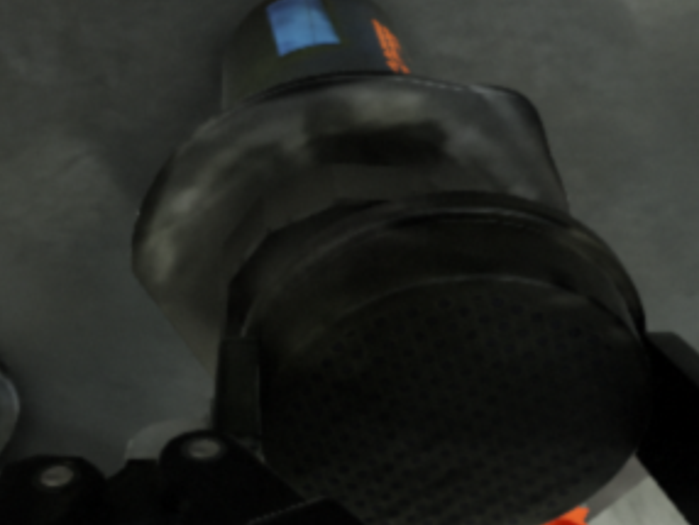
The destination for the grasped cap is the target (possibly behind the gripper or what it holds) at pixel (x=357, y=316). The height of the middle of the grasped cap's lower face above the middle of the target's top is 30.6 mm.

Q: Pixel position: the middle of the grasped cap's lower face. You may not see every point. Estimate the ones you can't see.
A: (435, 358)
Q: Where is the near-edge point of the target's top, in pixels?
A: (328, 200)
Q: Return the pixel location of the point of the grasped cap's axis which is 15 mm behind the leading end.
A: (450, 417)
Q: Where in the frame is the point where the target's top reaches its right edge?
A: (499, 286)
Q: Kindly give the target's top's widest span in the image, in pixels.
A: 281 px
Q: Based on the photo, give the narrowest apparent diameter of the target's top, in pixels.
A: 217 px
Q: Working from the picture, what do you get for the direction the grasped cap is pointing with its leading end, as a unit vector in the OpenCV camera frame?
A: [0.00, -0.62, 0.79]
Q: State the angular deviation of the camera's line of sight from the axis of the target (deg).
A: 39 degrees
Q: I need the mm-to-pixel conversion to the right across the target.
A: 4.5
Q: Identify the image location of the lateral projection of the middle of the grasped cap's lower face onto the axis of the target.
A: (374, 413)
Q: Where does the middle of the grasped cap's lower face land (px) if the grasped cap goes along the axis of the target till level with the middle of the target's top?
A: (409, 264)
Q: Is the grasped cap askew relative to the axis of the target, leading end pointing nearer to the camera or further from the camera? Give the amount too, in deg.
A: nearer, 1 degree
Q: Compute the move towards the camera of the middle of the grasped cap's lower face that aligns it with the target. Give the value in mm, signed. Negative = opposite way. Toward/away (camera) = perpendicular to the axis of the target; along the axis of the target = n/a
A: -11.3
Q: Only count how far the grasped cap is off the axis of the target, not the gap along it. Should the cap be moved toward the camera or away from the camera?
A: away from the camera
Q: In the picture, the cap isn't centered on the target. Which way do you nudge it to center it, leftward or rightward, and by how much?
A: Leftward, 13.7 mm
